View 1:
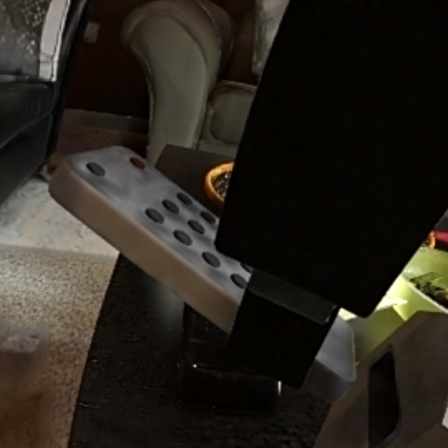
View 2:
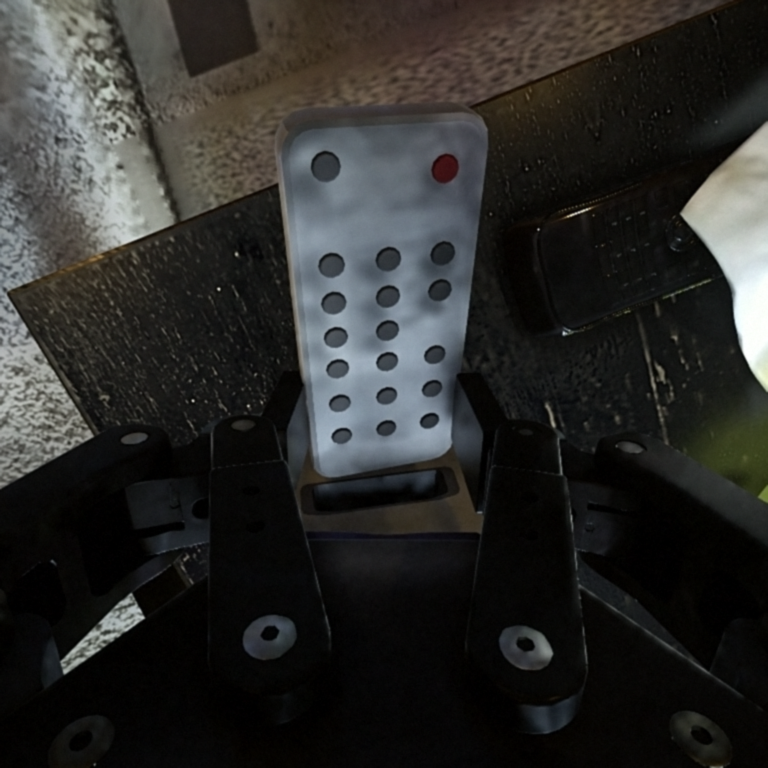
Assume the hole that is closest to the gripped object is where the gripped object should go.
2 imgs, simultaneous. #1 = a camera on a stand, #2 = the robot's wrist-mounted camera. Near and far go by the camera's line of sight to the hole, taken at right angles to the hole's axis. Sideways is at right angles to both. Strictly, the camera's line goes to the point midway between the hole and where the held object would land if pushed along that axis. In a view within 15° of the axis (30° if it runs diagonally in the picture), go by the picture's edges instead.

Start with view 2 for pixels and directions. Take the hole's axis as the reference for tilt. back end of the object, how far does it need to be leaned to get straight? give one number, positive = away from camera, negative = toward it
-1.8°
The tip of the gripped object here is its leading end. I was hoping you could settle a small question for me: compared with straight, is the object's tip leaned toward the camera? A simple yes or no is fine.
Yes
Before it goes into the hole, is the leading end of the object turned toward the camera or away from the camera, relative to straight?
toward
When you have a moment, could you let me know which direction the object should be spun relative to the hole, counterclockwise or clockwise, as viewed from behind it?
Clockwise
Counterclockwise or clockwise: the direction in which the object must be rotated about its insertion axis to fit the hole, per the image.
clockwise
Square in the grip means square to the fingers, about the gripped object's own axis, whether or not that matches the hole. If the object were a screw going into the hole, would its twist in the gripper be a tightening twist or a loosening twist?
It would be a loosening twist of 13.9 degrees.
